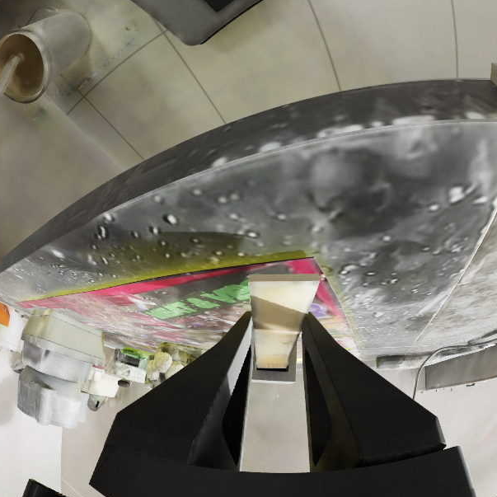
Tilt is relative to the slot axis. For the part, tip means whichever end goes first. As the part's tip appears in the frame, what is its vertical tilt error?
Tip tilted down
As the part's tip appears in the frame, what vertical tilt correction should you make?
Tip tilted up
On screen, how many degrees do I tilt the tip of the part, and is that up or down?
6°, up
